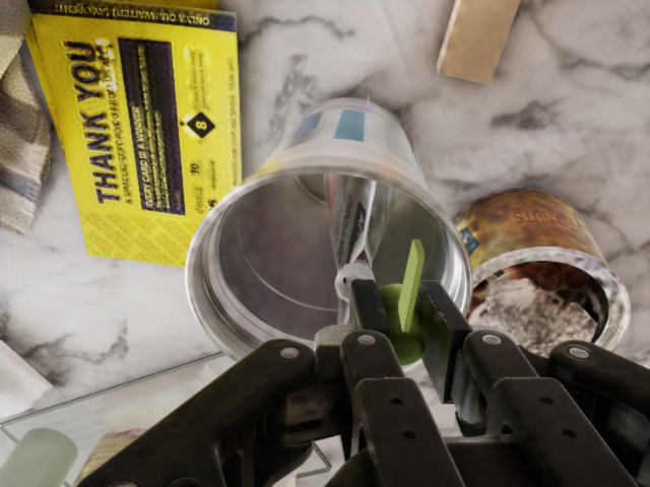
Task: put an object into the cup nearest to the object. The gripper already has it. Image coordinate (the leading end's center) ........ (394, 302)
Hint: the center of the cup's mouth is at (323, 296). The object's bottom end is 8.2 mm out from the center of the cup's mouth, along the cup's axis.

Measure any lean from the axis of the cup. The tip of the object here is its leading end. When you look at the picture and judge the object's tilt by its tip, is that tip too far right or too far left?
The tip is too far left.
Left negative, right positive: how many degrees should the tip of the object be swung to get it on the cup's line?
6.4°
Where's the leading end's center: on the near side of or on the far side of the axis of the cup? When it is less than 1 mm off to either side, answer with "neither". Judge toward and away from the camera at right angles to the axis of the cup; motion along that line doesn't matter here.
near side
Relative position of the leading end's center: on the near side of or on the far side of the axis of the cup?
near side
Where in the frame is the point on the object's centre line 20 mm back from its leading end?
(402, 346)
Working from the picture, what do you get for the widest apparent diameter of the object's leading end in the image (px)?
55 px
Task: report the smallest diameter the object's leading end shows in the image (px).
42 px
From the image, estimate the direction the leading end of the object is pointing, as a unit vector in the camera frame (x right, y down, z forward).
[0.00, -0.54, 0.84]
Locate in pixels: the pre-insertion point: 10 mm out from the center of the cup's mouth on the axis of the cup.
(320, 314)
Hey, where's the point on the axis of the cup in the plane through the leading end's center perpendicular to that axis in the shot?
(321, 311)
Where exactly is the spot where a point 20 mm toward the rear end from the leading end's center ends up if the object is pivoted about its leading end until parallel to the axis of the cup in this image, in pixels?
(394, 346)
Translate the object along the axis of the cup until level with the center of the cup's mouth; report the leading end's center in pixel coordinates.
(394, 287)
